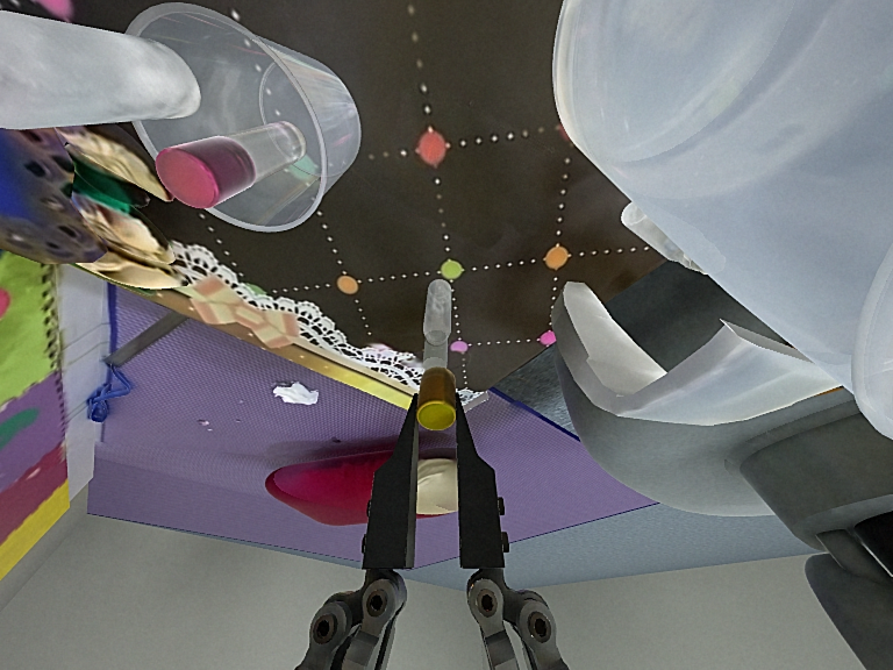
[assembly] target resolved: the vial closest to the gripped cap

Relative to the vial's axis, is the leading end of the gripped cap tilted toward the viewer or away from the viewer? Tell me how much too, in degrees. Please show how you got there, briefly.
If it were straight, the gripped cap would be seen about 50° from end-on
It's seen about 38° from end-on
Its back end leans 50 - 38 = 12° toward the viewer, so its leading end points away from the viewer
Final answer: 12° away

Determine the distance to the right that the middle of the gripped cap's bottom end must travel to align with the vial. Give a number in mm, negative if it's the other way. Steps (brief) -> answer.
Leading end at [438, 381], vial at [434, 365]
Gap along the axis ≈ 10.3 mm
Pushed straight on, it lands at [438, 365]
Its miss has a component of 3.9 px to the right
Scale that way ≈ 1.96 px/mm
Offset = 3.9 / 1.96 = 2.0 mm
Final answer: -2.0
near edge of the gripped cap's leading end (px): [438, 366]
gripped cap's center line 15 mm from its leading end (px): [437, 402]
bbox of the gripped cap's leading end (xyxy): [420, 366, 455, 394]
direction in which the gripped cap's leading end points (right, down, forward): [0.00, -0.49, 0.87]
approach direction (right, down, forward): [0.01, -0.65, 0.76]
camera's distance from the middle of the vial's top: 14.7 cm
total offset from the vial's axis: 2.1 mm
